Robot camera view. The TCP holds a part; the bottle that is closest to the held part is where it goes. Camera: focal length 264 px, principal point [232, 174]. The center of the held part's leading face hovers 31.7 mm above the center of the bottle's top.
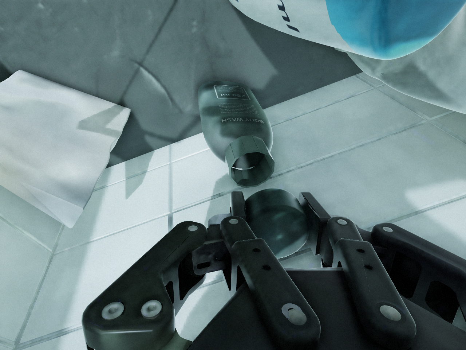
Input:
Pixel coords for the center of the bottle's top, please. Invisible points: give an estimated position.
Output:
[251, 170]

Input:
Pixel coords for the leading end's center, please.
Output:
[270, 212]

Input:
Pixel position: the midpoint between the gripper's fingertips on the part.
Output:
[269, 204]

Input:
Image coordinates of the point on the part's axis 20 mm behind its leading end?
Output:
[276, 231]

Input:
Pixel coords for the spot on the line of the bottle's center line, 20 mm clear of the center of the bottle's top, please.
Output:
[259, 189]

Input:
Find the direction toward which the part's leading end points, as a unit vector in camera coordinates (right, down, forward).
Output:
[-0.04, -0.41, 0.91]

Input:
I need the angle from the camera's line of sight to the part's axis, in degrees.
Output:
34°

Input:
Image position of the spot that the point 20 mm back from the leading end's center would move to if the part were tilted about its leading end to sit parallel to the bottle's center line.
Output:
[280, 237]

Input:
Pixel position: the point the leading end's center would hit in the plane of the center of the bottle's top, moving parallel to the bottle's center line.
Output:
[257, 180]

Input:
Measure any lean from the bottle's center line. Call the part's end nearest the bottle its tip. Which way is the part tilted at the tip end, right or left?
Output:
Right

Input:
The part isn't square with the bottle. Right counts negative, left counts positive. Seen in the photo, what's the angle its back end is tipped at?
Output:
2°

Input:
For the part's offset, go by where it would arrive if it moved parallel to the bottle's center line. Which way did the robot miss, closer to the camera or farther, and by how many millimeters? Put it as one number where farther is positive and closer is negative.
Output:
+10.9 mm

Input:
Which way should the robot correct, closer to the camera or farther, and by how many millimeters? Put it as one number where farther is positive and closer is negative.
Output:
-10.9 mm

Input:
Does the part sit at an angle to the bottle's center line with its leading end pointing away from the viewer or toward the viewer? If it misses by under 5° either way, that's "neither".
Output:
Away

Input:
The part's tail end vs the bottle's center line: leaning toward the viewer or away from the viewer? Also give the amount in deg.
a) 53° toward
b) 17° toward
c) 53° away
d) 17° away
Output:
b
